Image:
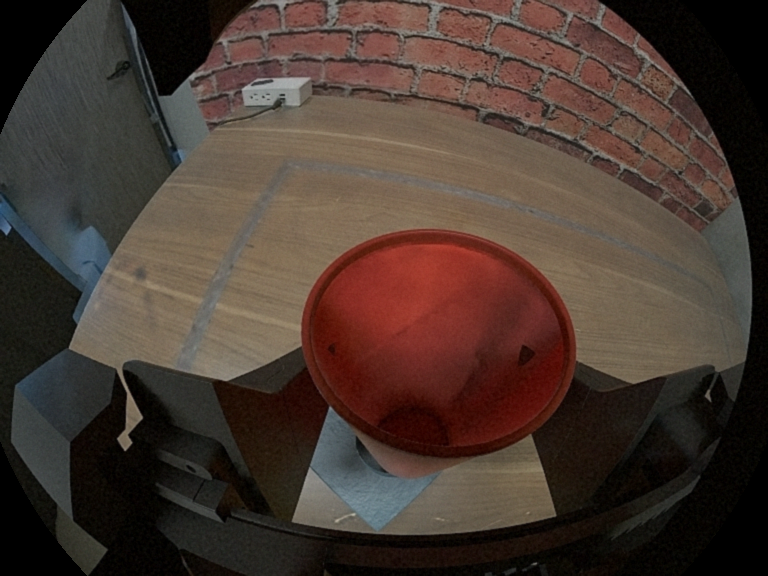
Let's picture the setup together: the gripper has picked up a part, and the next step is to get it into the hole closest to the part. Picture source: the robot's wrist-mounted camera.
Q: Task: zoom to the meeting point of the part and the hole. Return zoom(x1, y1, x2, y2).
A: zoom(260, 166, 670, 576)
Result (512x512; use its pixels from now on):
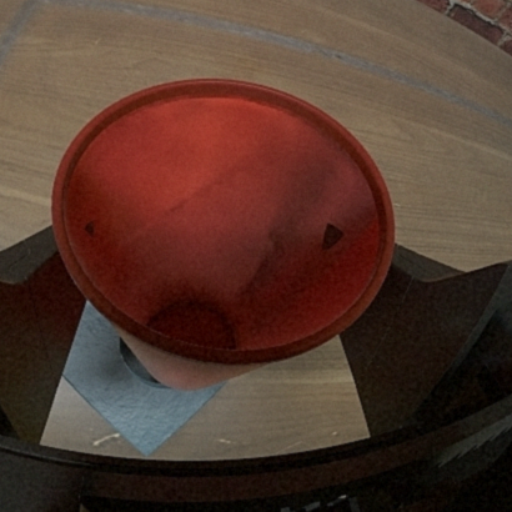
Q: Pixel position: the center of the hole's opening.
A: [168, 343]
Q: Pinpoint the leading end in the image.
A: [188, 345]
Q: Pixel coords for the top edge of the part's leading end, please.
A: [186, 302]
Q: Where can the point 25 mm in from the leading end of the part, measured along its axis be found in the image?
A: [192, 332]
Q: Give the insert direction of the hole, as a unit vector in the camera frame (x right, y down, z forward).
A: [-0.10, 0.49, 0.87]
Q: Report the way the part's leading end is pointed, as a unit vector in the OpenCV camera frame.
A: [0.01, 0.71, 0.71]
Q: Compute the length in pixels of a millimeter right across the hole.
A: 1.7
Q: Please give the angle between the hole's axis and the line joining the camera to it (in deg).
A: 7.7
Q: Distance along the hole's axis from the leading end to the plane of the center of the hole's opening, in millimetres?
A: Unclear from nearly end-on: roughly 7 to 30 mm. A side view would settle it.
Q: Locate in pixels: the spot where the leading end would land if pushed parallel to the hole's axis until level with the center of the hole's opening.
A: [181, 344]
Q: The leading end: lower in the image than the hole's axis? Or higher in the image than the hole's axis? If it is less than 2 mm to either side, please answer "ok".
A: ok
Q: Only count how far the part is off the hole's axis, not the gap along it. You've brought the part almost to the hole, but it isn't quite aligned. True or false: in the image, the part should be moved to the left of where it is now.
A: True
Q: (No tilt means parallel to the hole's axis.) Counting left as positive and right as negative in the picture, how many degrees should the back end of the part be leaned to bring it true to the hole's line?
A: -6.0°
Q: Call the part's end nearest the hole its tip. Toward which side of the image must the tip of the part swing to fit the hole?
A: Left
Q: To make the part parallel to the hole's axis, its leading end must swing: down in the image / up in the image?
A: up
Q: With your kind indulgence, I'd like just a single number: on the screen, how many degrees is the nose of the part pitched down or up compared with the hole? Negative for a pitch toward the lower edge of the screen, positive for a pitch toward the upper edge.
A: -15.6°
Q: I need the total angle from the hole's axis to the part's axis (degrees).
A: 16.8
